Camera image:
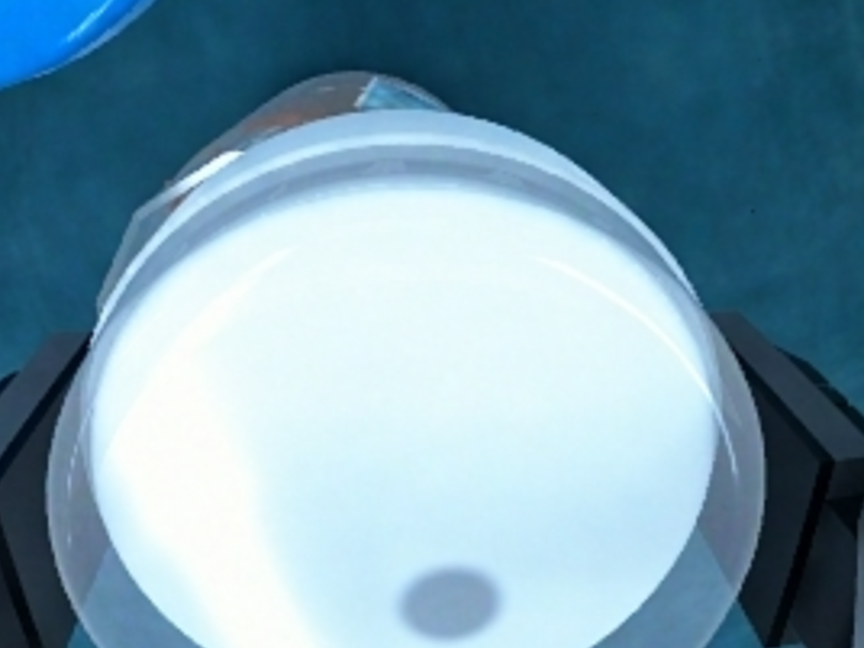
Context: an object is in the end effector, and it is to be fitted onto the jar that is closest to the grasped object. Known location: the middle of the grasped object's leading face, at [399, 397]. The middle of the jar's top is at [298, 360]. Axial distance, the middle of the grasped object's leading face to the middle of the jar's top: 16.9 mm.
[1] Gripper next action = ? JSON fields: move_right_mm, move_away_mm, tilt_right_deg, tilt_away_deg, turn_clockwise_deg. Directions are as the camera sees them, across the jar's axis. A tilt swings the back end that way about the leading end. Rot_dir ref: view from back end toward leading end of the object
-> {"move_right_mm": -13.9, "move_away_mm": 7.6, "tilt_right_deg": -5, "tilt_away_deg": 2, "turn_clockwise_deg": 0}
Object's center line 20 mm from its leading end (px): [406, 491]
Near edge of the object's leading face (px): [476, 117]
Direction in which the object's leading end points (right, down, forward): [-0.01, -0.34, 0.94]
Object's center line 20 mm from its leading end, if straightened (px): [387, 494]
